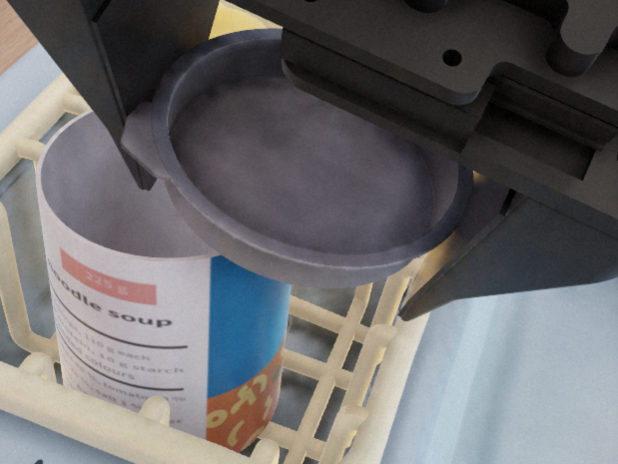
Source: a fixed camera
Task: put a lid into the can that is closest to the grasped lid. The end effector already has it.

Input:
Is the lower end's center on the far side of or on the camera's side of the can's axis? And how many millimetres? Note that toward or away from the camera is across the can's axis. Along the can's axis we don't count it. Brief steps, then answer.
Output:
Lower end at (301, 174), can at (170, 168)
Gap along the axis ≈ 14.2 mm
Pushed straight in, it lands at (294, 224)
Its miss has a component of 48.2 px towards the camera
Scale that way ≈ 2.88 px/mm
Offset = 48.2 / 2.88 = 16.7 mm
So: 16.7 mm to the camera's side

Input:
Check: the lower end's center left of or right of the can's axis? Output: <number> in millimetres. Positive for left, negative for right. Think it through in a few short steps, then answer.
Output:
Lower end at (301, 174), can at (170, 168)
Gap along the axis ≈ 14.2 mm
Pushed straight in, it lands at (294, 224)
Its miss has a component of 126.8 px right
Scale that way ≈ 4.41 px/mm
Offset = 126.8 / 4.41 = 28.8 mm
So: -28.8

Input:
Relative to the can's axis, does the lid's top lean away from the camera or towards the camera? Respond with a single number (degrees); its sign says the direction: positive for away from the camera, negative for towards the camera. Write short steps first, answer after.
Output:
Lower end at (301, 174)
10 mm back along its center line: (313, 140)
If it were straight, that would be at (305, 136)
The difference has a component of 3.5 px towards the camera
At about 3.01 px/mm, that's 3.5 / 3.01 = 1.2 mm
Its top leans asin(1.2 / 10) = 7° that way, so its lower end points away from the camera
So: -7

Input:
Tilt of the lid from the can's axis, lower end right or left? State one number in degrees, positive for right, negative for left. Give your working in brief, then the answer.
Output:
Lower end at (301, 174)
10 mm back along its center line: (313, 140)
If it were straight, that would be at (305, 136)
The difference has a component of 7.8 px right
At about 4.96 px/mm, that's 7.8 / 4.96 = 1.6 mm
Its top leans asin(1.6 / 10) = 9° that way, so its lower end points left
So: -9

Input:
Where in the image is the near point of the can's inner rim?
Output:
(158, 259)

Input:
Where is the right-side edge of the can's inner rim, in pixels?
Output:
(299, 176)

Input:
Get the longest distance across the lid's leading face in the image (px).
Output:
282

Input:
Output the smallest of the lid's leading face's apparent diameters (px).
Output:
197
